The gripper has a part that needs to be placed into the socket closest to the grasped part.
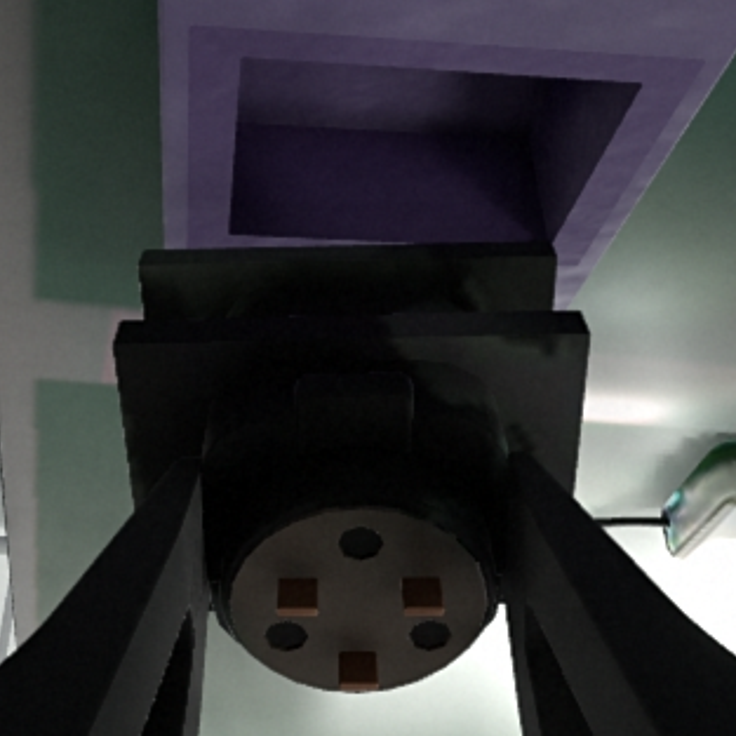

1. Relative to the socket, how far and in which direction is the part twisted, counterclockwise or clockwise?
It's twisted 8° counterclockwise.

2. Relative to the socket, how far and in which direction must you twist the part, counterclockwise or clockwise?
Twist it 8° clockwise.

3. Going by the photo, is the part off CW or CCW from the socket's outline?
It's off 8° CCW.

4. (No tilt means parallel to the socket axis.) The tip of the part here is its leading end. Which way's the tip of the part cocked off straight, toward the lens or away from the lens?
Away

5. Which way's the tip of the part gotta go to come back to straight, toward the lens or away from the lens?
Toward

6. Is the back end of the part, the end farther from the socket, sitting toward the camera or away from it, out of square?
Toward the camera

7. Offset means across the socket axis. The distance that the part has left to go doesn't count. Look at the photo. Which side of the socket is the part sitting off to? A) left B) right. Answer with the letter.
A

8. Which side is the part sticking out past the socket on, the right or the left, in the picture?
left

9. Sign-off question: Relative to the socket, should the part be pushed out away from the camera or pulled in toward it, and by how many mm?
In toward the camera, 6.6 mm

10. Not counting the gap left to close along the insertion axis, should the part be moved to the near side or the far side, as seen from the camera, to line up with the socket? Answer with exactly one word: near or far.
near
